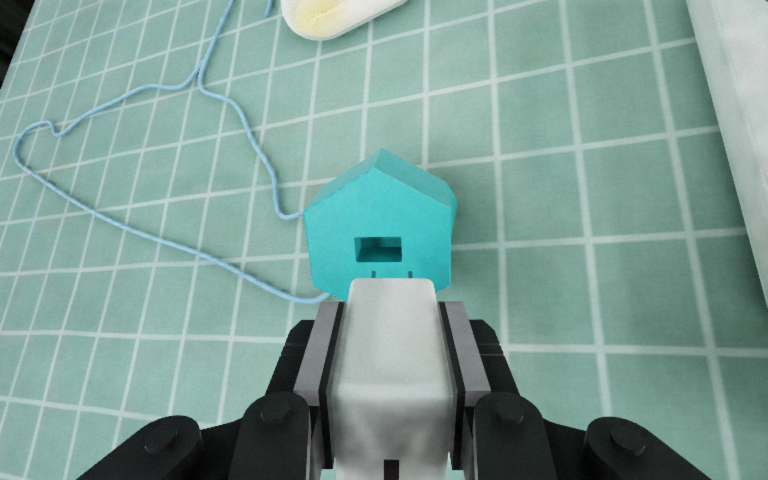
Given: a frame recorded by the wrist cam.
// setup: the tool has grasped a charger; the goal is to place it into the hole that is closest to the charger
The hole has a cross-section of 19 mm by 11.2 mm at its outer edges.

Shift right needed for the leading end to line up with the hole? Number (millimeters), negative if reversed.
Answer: -7.1

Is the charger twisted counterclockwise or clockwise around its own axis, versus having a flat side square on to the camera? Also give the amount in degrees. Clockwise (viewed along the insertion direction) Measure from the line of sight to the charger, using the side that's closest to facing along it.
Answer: 1° clockwise

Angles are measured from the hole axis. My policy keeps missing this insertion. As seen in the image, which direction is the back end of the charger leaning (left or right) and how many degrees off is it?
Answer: Right, 4 degrees

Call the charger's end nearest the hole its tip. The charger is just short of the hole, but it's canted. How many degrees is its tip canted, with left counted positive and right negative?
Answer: +4°
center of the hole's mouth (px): (378, 249)
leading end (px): (391, 278)
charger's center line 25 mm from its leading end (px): (391, 318)
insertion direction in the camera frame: [0.09, -0.39, 0.92]
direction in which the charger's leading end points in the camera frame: [0.02, -0.39, 0.92]
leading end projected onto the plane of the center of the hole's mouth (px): (395, 250)
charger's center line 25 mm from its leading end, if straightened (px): (386, 317)
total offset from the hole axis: 7.1 mm
